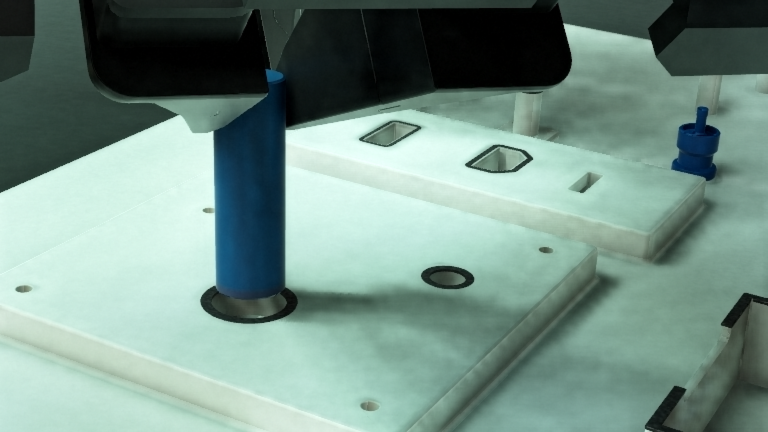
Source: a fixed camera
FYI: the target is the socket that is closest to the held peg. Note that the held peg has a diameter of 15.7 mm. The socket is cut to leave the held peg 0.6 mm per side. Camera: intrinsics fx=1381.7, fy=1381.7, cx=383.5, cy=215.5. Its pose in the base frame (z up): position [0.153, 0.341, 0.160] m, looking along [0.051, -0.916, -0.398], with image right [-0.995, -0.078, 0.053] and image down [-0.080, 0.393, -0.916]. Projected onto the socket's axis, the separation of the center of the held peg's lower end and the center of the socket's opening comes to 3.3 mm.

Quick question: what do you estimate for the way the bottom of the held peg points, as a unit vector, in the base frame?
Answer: [-0.04, 0.08, -1.00]

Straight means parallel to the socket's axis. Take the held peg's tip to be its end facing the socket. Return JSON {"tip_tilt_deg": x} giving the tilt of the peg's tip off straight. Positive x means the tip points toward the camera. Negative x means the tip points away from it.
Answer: {"tip_tilt_deg": 5.0}

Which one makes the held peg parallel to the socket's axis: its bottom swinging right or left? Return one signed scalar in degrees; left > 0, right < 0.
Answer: 1.3

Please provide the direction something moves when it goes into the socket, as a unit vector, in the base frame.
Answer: [0.00, 0.00, -1.00]

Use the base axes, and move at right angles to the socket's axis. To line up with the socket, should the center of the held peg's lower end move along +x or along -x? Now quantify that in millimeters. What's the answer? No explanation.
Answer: 0.3 mm +x
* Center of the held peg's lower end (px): [250, 287]
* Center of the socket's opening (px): [249, 300]
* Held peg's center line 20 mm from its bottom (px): [250, 203]
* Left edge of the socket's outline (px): [211, 300]
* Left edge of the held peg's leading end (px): [215, 288]
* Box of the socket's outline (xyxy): [211, 283, 286, 318]
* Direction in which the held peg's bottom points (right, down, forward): [-0.02, 0.95, 0.32]
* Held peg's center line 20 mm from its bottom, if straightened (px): [252, 206]
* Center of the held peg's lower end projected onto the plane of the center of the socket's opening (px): [250, 300]
